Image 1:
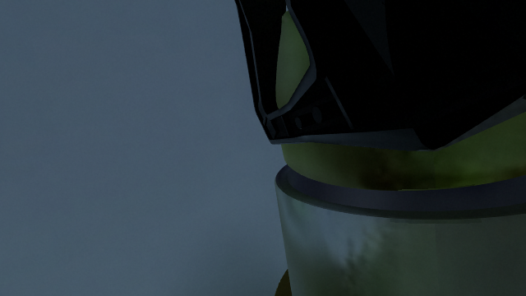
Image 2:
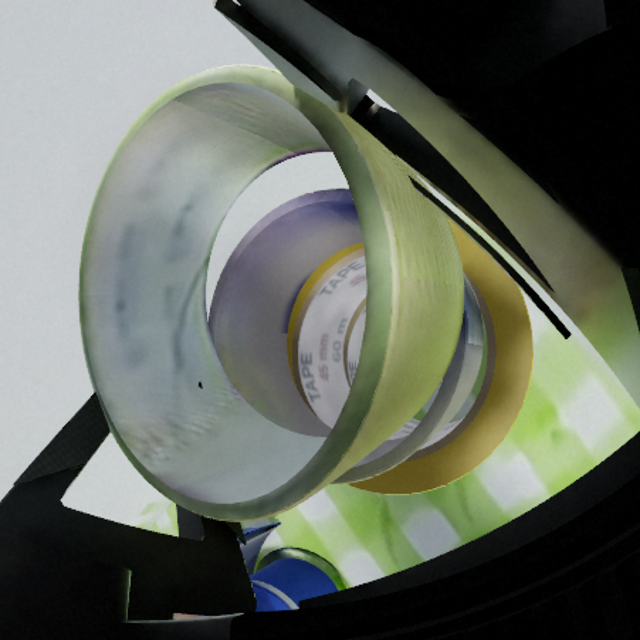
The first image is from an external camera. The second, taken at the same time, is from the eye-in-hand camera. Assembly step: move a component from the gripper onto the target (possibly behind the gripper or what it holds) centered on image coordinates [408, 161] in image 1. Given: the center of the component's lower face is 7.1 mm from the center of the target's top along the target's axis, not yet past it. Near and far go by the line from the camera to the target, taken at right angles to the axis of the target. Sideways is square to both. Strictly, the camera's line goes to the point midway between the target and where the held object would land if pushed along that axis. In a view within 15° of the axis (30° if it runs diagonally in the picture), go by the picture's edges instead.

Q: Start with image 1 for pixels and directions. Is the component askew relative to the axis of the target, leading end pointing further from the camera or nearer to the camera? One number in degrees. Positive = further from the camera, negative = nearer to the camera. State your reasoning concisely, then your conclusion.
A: If it were straight, the component would be seen about 80° from end-on
It's seen about 72° from end-on
Its rear end leans 80 - 72 = 8° nearer to the camera, so its leading end points further from the camera
Answer: +8
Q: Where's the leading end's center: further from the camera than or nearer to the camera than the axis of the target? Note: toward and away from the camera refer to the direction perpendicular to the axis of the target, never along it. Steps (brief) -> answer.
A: Image 1: leading end at [405, 133], target at [408, 161]
Image 2: leading end at [302, 294], target at [311, 333]
Let g be the gap along the axis, d the offset away from image 1's camera, and s the offset to the right in image 1
s ≈ -0.2 mm
In image 1 it looks 9.4 mm out along the axis: 0.97 g + 0.26 d = 9.4
In image 2 it looks -9.9 mm across the axis (down is positive): -1.0 d + 0.04 s = -9.9
Solving: g = 7.0 mm, d = 9.9 mm
Answer: further
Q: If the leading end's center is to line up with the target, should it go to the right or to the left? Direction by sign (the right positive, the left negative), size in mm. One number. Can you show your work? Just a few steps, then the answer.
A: Leading end at [405, 133], target at [408, 161]
Gap along the axis ≈ 7.1 mm
Pushed straight on, it lands at [407, 153]
Its miss has a component of 0.9 px to the left
Scale that way ≈ 3.41 px/mm
Offset = 0.9 / 3.41 = 0.3 mm
Answer: +0.3
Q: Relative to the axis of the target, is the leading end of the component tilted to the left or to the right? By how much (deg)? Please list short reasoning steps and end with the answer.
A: Leading end at [405, 133]
10 mm back along its center line: [402, 104]
If it were straight, that would be at [403, 103]
The difference has a component of 0.5 px to the left
At about 3.38 px/mm, that's 0.5 / 3.38 = 0.1 mm
Its rear end leans asin(0.1 / 10) = 1° that way, so its leading end points to the right
Answer: right, 1°
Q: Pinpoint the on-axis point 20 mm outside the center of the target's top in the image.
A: [403, 96]
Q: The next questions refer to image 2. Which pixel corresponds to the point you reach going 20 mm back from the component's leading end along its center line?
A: [251, 293]
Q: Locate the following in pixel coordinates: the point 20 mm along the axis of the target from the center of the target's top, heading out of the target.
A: [267, 328]
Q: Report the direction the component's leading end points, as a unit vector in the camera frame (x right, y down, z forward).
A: [0.67, -0.01, 0.74]
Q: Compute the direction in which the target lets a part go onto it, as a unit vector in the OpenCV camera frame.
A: [0.64, 0.13, 0.75]
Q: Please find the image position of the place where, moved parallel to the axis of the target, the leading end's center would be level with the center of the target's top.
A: [316, 297]
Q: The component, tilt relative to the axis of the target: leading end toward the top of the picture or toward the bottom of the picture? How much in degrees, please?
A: up, 8°
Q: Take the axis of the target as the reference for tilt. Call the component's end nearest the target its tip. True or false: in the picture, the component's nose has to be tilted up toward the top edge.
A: False
